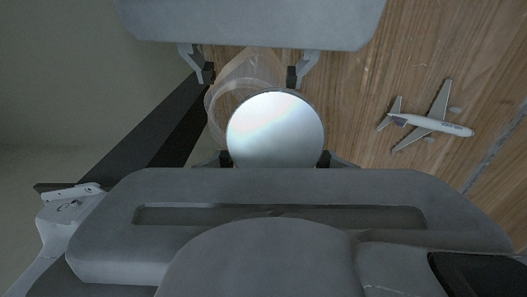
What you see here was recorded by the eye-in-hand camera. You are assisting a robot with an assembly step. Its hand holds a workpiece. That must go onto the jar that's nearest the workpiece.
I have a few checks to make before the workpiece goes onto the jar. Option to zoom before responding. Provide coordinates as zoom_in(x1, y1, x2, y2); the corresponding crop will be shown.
zoom_in(190, 30, 410, 250)
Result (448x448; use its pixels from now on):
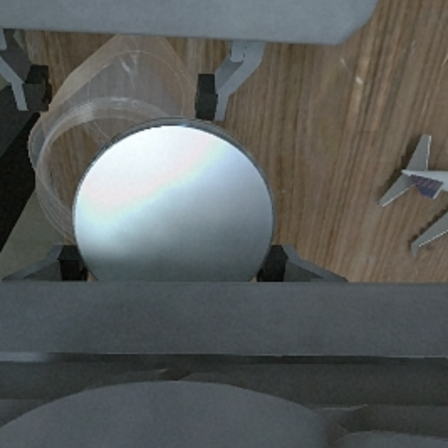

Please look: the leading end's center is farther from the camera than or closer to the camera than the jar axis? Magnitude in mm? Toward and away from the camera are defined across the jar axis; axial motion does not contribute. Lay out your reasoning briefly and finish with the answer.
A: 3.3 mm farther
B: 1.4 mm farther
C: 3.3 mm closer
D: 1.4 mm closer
Leading end at (172, 215), jar at (115, 193)
Gap along the axis ≈ 18.2 mm
Pushed straight on, it lands at (172, 194)
Its miss has a component of 6.0 px closer to the camera
Scale that way ≈ 1.84 px/mm
Offset = 6.0 / 1.84 = 3.3 mm
=> C

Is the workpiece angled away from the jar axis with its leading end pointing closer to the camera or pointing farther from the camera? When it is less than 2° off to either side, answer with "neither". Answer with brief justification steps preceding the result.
Leading end at (172, 215)
10 mm back along its center line: (172, 223)
If it were straight, that would be at (172, 228)
The difference has a component of 4.6 px closer to the camera
At about 1.99 px/mm, that's 4.6 / 1.99 = 2.3 mm
Its rear end leans asin(2.3 / 10) = 13° that way, so its leading end points farther from the camera
=> Farther

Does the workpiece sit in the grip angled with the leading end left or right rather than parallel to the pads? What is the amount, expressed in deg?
Right, 1°

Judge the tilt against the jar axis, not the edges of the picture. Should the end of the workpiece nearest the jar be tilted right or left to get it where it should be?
left

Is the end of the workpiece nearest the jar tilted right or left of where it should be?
right

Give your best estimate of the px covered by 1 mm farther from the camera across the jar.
1.8

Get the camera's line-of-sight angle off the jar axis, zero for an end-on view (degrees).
31°

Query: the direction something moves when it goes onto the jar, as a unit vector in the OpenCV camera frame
[0.05, -0.60, 0.80]
